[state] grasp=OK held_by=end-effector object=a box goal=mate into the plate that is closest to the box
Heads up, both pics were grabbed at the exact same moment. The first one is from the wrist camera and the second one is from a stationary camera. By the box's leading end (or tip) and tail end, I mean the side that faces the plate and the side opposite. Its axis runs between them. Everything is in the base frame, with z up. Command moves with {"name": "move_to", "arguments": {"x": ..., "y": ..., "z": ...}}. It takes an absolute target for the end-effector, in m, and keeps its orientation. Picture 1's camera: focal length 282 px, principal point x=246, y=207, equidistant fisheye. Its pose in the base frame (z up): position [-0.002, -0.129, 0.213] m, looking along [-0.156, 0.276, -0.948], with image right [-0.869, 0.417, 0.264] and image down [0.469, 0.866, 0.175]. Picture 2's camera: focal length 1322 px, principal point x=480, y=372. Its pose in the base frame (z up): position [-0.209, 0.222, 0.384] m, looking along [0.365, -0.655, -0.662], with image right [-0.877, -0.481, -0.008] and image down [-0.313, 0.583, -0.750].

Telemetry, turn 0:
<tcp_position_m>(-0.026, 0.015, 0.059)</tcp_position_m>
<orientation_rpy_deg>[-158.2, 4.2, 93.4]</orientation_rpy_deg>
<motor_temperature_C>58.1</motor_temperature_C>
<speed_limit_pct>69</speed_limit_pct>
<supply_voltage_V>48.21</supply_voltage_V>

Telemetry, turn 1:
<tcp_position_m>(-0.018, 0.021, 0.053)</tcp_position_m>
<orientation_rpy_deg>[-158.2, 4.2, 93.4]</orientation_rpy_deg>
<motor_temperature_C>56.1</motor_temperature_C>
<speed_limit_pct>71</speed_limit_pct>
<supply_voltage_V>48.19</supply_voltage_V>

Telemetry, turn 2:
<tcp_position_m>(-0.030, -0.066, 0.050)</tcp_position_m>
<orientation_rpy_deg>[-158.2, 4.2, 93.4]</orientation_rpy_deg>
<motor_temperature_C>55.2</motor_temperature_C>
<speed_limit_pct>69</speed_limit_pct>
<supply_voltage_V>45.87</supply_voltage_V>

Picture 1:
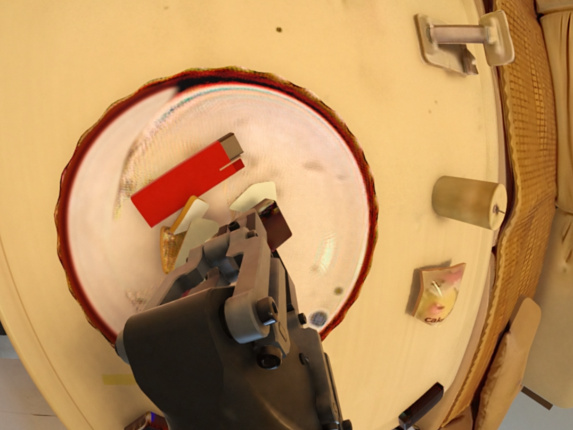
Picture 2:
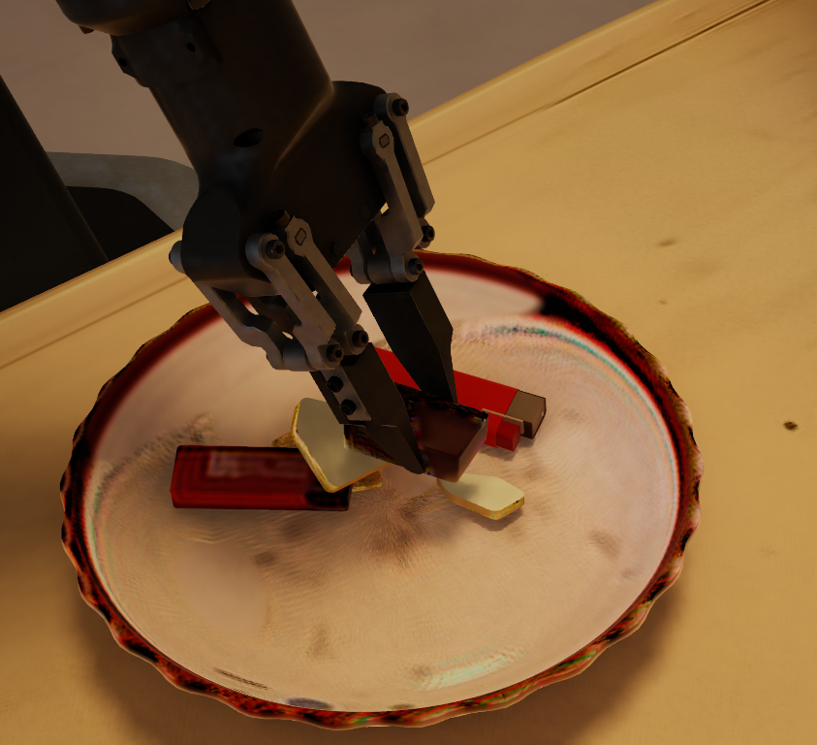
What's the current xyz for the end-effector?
(-0.030, -0.066, 0.050)
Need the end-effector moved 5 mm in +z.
{"name": "move_to", "arguments": {"x": -0.030, "y": -0.066, "z": 0.055}}
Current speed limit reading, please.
69%
